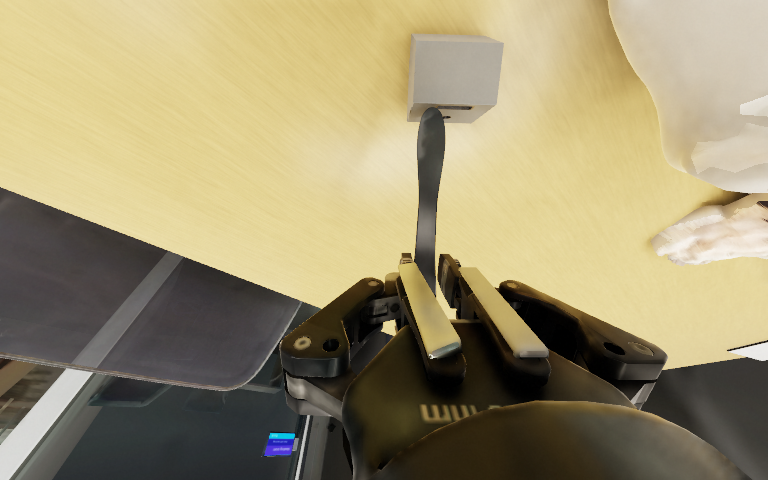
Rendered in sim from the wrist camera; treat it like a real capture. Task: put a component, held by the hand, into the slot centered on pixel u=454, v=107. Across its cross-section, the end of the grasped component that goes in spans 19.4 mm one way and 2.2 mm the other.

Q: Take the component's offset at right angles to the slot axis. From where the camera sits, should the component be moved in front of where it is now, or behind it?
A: behind

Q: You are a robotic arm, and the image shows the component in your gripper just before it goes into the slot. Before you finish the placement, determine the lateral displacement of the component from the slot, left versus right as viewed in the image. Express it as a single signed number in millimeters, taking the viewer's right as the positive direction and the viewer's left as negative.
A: -14.8 mm

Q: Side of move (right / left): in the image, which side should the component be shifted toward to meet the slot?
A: Right

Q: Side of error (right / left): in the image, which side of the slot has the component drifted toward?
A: Left

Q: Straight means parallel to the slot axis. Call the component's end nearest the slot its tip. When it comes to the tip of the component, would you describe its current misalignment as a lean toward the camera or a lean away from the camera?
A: Away
